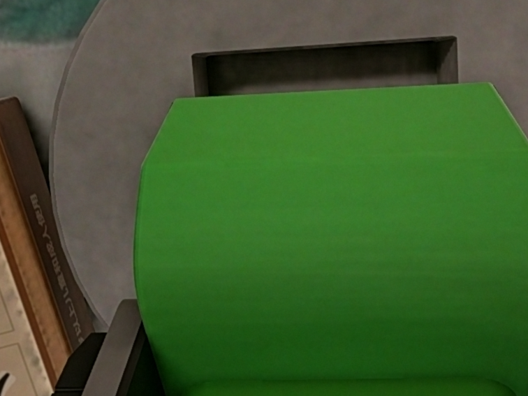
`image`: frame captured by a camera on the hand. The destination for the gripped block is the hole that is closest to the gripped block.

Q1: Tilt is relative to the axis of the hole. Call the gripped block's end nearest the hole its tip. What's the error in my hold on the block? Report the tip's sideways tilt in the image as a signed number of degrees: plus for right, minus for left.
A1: 2°
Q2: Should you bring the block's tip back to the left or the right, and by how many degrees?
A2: The left, 2°
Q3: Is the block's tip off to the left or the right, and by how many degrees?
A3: The right, 2°
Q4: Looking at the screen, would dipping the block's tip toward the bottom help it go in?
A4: Yes
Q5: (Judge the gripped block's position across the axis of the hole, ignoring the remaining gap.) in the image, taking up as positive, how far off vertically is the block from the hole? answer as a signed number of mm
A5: -6.2 mm
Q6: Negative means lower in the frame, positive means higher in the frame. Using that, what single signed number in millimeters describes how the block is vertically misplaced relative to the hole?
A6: -6.2 mm
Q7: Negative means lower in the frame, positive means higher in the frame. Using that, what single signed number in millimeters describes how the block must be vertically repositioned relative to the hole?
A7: +6.2 mm
